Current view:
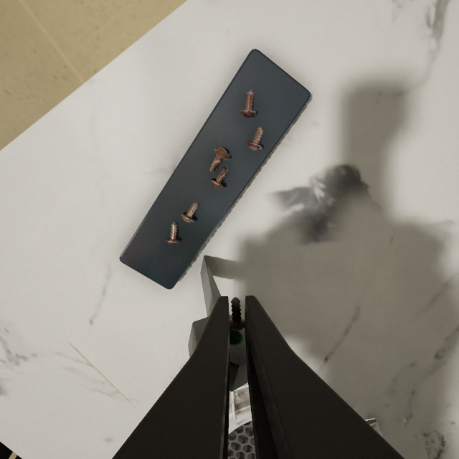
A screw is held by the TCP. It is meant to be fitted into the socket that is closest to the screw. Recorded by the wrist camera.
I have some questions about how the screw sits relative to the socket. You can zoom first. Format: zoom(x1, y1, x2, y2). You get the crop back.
zoom(180, 270, 320, 410)
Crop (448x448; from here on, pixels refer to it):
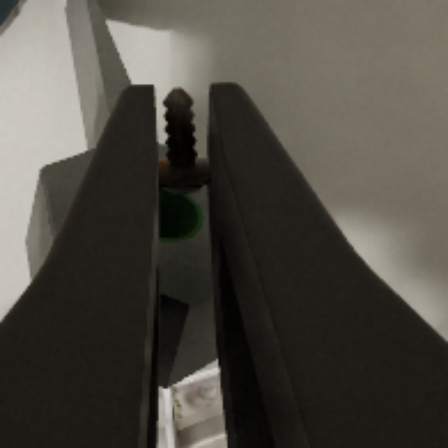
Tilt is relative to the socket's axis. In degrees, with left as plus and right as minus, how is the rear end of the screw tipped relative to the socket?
+16°
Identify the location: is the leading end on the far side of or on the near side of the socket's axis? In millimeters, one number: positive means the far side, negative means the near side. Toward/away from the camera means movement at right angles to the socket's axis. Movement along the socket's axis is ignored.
-9.2
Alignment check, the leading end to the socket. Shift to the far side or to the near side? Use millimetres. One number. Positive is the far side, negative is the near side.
9.2
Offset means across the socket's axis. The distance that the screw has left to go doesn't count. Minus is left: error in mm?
1.9 mm
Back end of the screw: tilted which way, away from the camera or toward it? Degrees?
Away from the camera, 7°
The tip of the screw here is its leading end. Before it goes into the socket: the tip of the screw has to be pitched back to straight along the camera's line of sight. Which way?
Away from the lens
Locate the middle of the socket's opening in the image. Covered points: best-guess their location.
(158, 210)
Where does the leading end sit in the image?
(183, 186)
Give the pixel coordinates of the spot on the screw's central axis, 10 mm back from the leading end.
(177, 96)
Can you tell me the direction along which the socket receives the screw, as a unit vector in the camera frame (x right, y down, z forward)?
[-0.21, 0.92, 0.34]
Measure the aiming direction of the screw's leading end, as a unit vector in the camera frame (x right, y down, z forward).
[0.06, 0.98, 0.19]
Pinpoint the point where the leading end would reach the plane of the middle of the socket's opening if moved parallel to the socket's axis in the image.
(162, 267)
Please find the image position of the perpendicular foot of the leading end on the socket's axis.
(178, 134)
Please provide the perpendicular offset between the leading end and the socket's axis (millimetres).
9.4 mm
